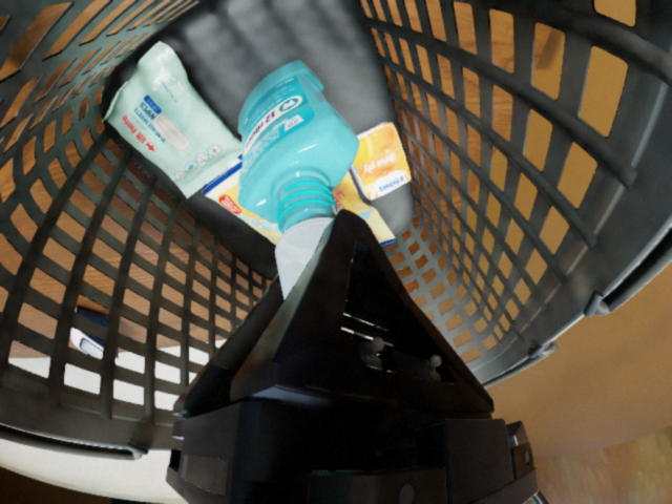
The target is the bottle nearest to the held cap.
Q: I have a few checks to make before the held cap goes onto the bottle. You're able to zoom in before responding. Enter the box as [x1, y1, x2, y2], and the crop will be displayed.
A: [260, 170, 370, 280]
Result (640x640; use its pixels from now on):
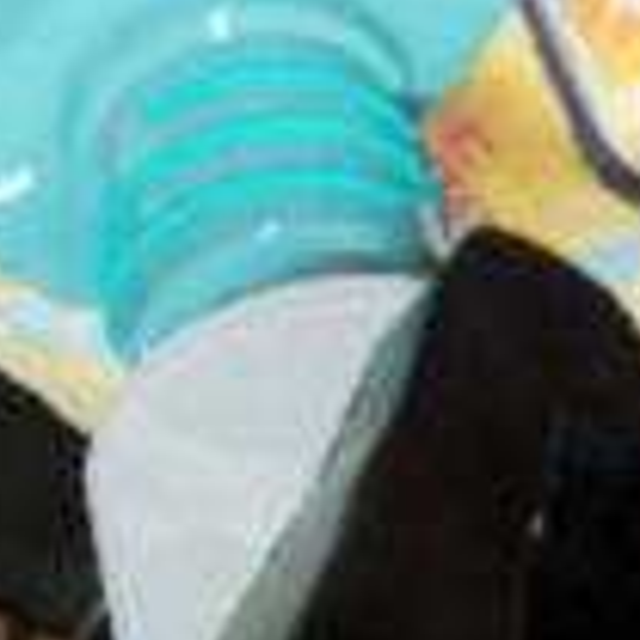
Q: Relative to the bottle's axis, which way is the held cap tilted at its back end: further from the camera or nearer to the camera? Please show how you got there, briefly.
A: Leading end at x=315, y=408
10 mm back along its center line: x=344, y=524
If it were straight, that would be at x=345, y=516
The difference has a component of 8.2 px further from the camera
At about 8.29 px/mm, that's 8.2 / 8.29 = 1.0 mm
Its back end leans asin(1.0 / 10) = 6° that way, so its leading end points nearer to the camera
Final answer: further
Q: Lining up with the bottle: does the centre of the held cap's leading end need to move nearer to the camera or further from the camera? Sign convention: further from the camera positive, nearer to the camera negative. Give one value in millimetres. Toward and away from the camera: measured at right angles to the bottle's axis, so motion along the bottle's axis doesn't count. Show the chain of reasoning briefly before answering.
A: Leading end at x=315, y=408, bottle at x=301, y=355
Gap along the axis ≈ 7.5 mm
Pushed straight on, it lands at x=295, y=334
Its miss has a component of 22.4 px nearer to the camera
Scale that way ≈ 8.66 px/mm
Offset = 22.4 / 8.66 = 2.6 mm
Final answer: 2.6
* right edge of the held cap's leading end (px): x=516, y=357
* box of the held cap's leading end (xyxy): [109, 276, 516, 518]
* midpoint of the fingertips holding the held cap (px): x=364, y=456
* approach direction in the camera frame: [-0.25, -0.77, 0.58]
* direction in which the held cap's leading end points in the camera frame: [-0.24, -0.83, 0.50]
